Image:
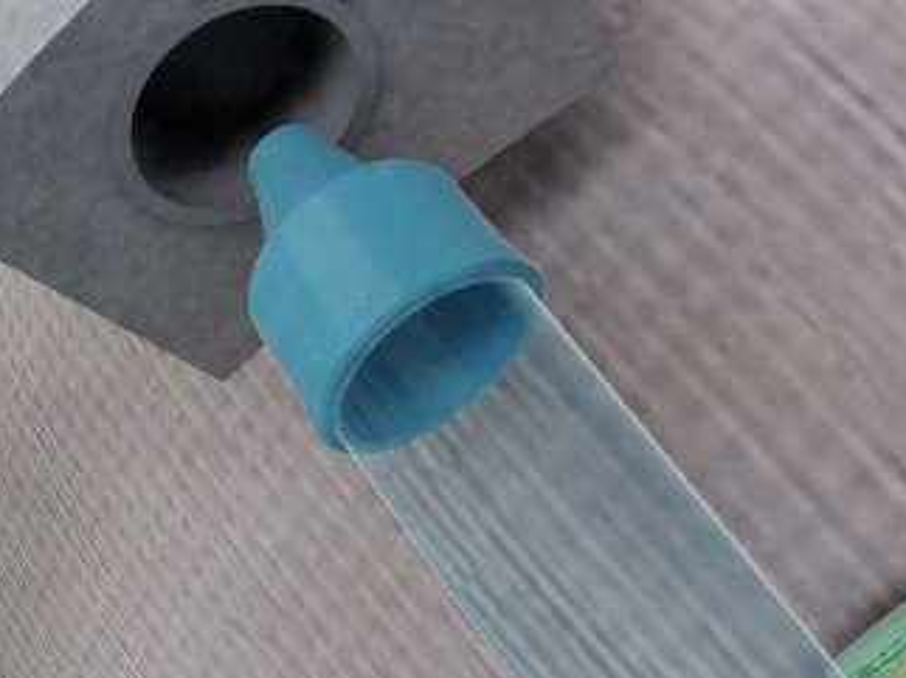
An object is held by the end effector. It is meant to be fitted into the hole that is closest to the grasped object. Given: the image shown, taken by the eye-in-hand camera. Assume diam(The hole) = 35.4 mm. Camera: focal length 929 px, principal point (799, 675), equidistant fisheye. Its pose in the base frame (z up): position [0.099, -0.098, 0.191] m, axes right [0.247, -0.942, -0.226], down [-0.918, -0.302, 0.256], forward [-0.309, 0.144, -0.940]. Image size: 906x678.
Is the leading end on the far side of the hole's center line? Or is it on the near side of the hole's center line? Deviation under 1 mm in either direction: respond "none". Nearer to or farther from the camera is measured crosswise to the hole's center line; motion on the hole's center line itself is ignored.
Far side
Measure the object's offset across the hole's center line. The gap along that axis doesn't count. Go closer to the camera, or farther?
Closer.
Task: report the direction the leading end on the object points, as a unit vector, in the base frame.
[0.57, 0.82, -0.03]
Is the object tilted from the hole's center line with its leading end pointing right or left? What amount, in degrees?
6° left
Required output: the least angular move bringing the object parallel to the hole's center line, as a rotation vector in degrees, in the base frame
[-8, 6, 0]
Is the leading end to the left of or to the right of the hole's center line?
Right
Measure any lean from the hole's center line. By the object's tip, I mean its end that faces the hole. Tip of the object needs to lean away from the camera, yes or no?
Yes
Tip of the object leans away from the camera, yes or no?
No
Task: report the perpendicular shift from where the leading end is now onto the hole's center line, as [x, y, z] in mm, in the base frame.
[2.9, -0.2, 7.1]
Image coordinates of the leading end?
(279, 151)
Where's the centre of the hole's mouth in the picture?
(247, 112)
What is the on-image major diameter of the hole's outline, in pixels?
247
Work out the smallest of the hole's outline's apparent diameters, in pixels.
181
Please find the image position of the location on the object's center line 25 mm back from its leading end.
(353, 252)
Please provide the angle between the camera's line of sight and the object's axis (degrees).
46
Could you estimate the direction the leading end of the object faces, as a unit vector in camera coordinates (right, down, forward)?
[-0.63, -0.78, -0.03]
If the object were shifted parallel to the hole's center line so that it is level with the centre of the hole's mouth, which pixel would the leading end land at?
(273, 139)
